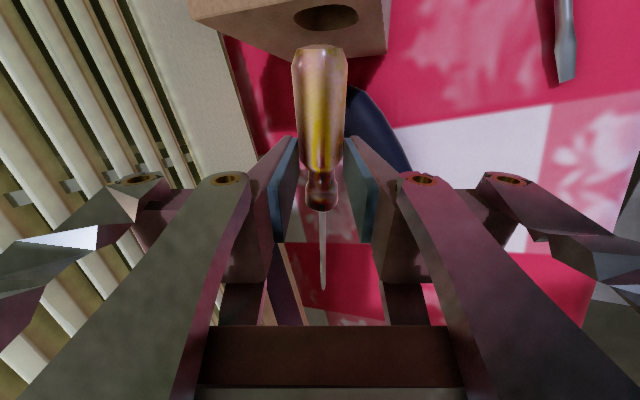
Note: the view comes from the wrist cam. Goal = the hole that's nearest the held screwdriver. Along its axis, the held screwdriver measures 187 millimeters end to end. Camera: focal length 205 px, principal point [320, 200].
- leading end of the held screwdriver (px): [319, 42]
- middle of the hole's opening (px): [326, 19]
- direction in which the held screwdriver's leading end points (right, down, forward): [-0.02, -0.79, -0.61]
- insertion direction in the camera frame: [-0.03, -0.91, -0.41]
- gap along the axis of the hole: 6.5 mm
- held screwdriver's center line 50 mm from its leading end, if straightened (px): [322, 166]
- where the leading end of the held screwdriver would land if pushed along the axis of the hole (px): [319, 21]
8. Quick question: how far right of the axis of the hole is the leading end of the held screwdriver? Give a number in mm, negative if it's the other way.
-2.9
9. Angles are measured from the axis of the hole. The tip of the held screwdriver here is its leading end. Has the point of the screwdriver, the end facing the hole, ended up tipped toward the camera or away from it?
Toward the camera
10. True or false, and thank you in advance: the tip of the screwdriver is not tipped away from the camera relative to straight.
True
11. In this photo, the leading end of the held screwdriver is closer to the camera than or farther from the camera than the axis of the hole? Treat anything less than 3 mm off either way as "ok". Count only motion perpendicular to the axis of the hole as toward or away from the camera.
ok
